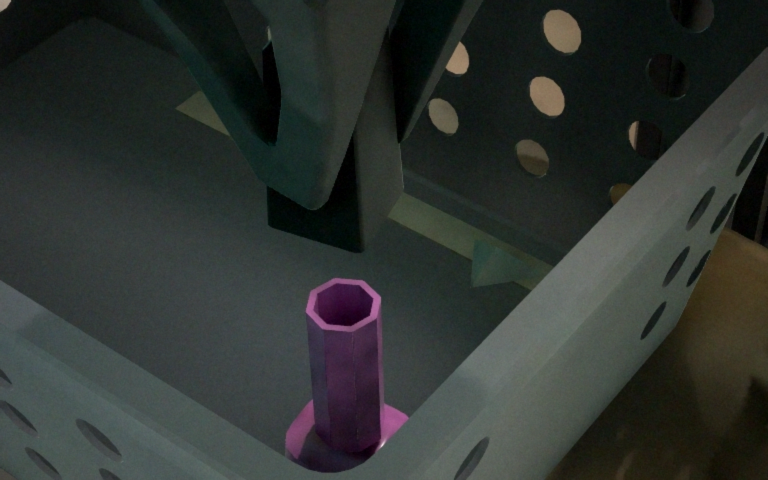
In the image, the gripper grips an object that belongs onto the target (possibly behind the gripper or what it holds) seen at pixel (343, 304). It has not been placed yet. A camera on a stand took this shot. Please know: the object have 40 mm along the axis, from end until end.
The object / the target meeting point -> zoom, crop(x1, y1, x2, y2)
crop(150, 120, 470, 440)
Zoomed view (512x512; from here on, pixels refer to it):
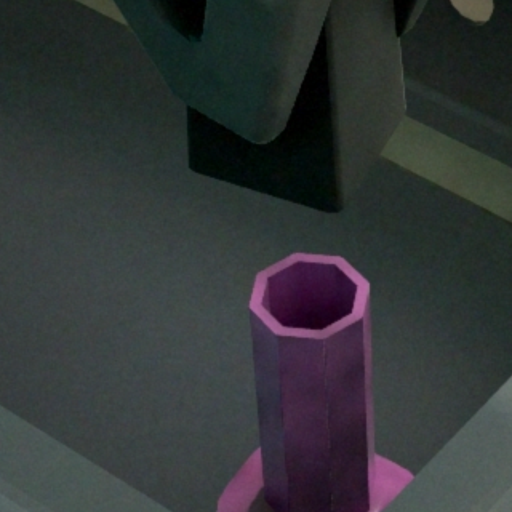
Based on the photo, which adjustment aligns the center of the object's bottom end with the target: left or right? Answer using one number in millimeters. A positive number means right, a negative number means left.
0.3
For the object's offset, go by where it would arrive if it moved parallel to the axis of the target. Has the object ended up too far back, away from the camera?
No
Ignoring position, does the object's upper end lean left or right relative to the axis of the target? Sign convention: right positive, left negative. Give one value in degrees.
0
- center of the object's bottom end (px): (298, 137)
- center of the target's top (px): (309, 295)
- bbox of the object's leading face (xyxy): [183, 62, 410, 216]
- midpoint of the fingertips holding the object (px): (294, 64)
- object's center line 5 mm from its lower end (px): (296, 105)
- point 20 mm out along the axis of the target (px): (302, 177)
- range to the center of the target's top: 30.6 cm
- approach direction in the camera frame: [0.02, 0.72, 0.69]
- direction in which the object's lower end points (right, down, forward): [0.02, 0.71, 0.70]
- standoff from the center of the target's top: 27.9 mm
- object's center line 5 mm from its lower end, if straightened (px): (296, 104)
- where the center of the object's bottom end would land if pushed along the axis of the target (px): (307, 304)
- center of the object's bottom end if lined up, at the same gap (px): (300, 127)
